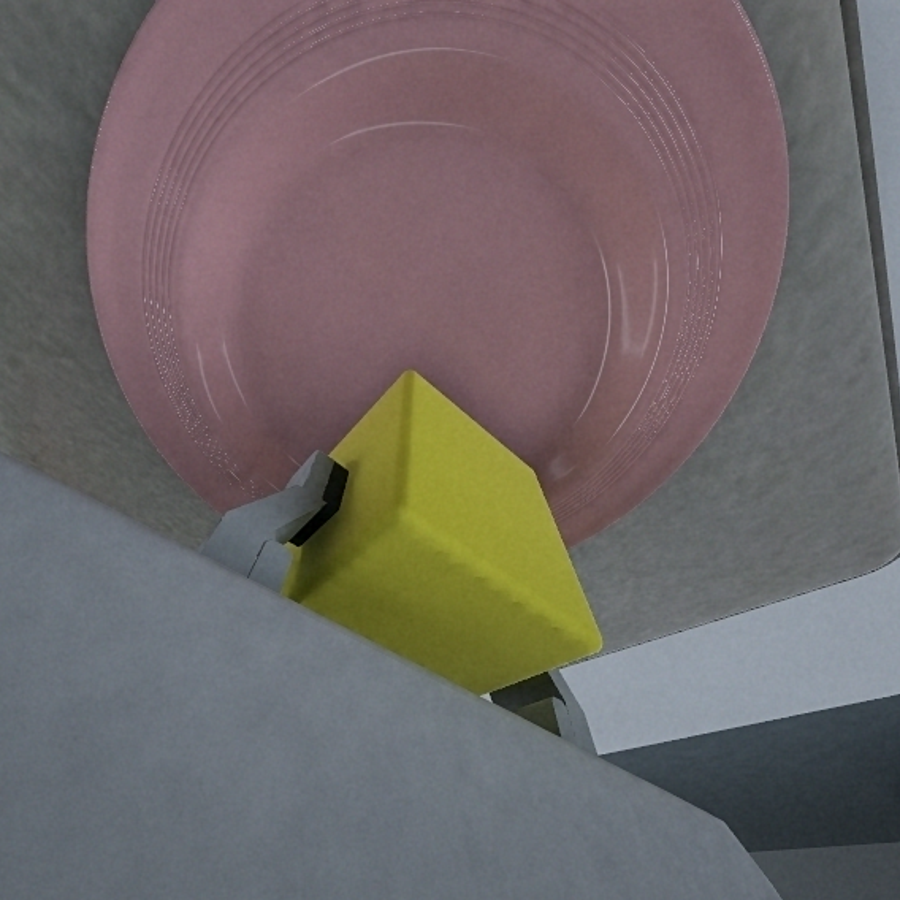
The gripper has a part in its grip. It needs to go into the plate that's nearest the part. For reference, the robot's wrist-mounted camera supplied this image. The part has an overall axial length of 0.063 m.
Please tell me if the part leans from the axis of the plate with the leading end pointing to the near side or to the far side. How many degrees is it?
Near side, 1 degree
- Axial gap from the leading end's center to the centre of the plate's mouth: 3.1 mm
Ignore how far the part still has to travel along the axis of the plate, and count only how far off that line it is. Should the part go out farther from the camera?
No
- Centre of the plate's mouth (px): [416, 382]
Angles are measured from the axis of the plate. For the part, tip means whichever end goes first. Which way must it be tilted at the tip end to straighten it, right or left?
left
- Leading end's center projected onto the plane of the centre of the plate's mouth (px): [415, 469]
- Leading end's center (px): [415, 474]
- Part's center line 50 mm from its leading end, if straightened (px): [419, 592]
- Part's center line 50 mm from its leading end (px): [412, 595]
